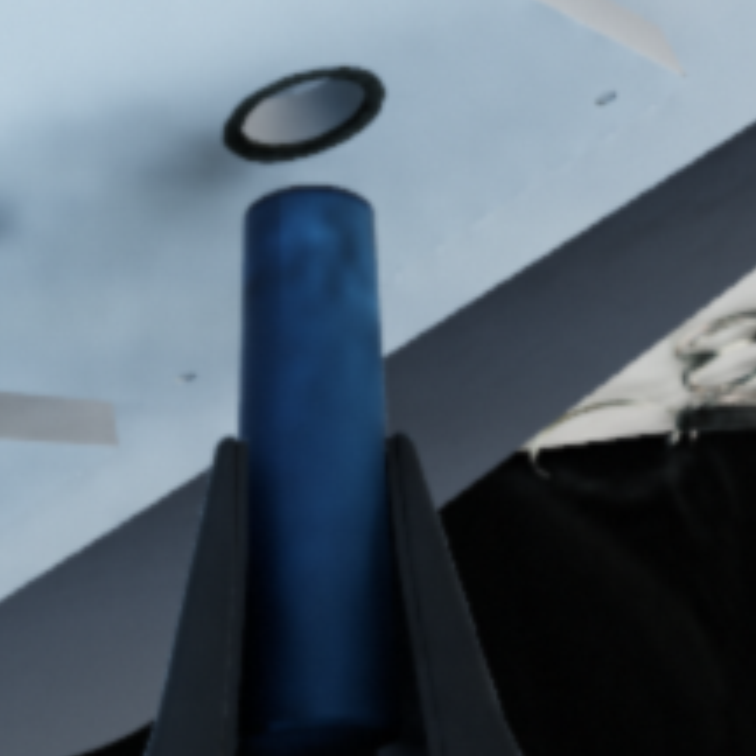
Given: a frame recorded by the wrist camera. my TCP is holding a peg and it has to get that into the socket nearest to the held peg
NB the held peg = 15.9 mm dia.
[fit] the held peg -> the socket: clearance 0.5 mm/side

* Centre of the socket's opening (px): x=305, y=115
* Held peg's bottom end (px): x=309, y=214
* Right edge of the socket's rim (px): x=367, y=96
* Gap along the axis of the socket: 15 mm
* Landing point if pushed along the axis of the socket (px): x=280, y=104
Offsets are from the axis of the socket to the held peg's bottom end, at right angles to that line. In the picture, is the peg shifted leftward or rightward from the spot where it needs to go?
It's shifted leftward.
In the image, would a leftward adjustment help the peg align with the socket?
No
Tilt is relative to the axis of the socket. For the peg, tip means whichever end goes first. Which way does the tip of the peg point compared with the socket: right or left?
Right
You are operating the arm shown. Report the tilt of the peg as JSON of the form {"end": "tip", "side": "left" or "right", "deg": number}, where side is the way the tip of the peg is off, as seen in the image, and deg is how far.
{"end": "tip", "side": "right", "deg": 13.2}
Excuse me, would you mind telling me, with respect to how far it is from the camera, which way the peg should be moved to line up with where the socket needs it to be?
Farther from the camera
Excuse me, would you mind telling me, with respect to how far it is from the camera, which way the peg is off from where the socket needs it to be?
Too near the camera
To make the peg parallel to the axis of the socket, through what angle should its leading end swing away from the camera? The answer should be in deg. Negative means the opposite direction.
-2.8
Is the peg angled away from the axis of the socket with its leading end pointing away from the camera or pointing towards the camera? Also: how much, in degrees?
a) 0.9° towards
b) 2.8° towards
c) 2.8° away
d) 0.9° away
c
